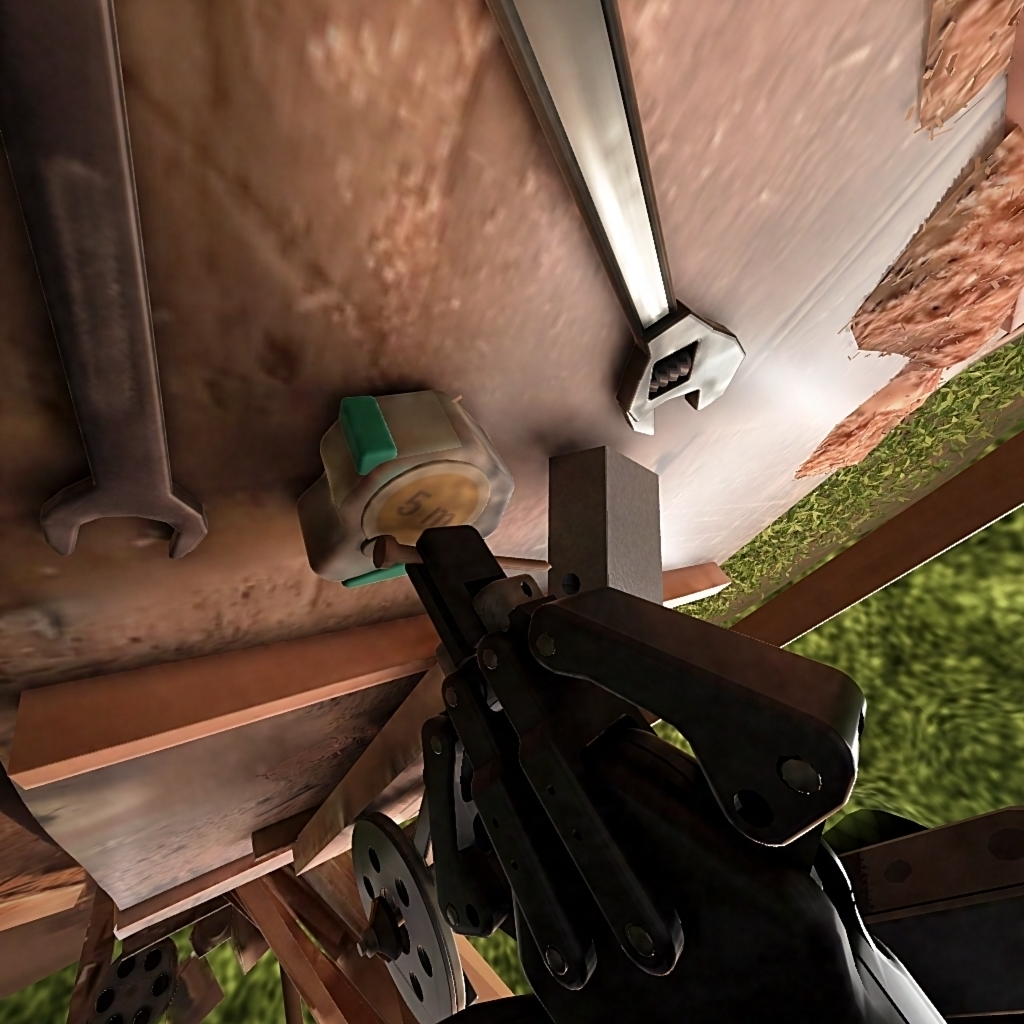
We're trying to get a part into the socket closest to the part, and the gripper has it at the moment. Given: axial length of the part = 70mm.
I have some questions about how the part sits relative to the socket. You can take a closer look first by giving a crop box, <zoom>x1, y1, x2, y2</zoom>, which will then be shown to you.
<zoom>490, 470, 630, 610</zoom>
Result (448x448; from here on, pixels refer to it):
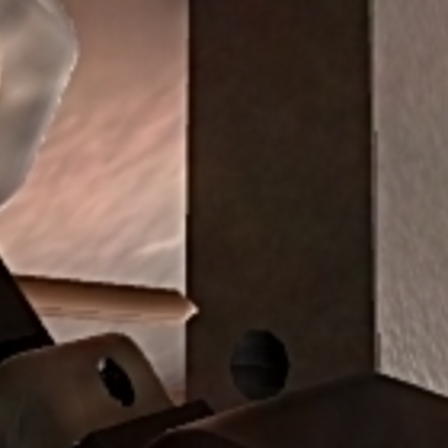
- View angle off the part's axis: 46°

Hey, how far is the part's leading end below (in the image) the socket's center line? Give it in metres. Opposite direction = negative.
-0.0065

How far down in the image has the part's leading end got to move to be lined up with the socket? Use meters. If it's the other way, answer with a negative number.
0.0065

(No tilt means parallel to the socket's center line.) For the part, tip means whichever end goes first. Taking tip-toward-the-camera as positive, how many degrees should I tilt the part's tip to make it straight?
-11 degrees
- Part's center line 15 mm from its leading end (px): (106, 302)
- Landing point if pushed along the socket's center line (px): (279, 318)
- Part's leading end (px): (198, 310)
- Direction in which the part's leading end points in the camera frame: [0.77, 0.14, 0.62]
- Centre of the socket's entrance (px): (259, 365)
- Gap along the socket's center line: 0.0191 m

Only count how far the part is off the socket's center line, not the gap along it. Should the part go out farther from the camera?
Yes

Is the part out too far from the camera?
No
